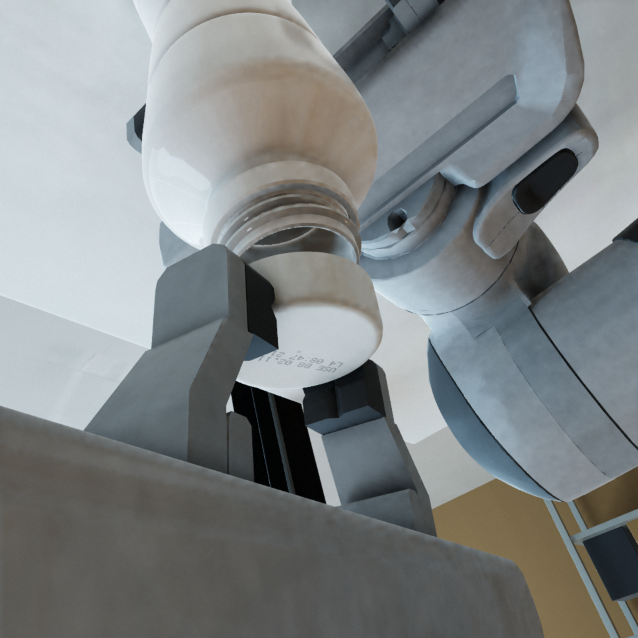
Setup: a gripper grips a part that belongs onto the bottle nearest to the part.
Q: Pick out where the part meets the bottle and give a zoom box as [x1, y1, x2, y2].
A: [140, 160, 400, 420]
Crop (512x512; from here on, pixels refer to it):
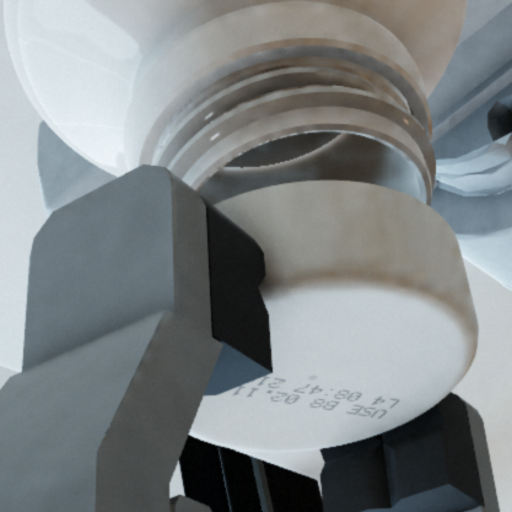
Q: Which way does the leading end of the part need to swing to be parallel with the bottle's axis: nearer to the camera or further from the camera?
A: further
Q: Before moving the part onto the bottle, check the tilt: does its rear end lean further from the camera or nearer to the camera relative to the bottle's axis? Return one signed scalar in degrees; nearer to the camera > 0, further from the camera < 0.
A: -3
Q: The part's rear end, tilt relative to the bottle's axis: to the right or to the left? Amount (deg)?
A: left, 5°
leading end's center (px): (300, 284)
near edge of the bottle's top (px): (278, 129)
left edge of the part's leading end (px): (141, 318)
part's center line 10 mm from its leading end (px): (312, 356)
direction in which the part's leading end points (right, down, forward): [-0.16, -0.82, 0.55]
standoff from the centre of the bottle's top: 0.0088 m
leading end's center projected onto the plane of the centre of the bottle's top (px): (285, 230)
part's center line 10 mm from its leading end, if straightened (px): (318, 352)
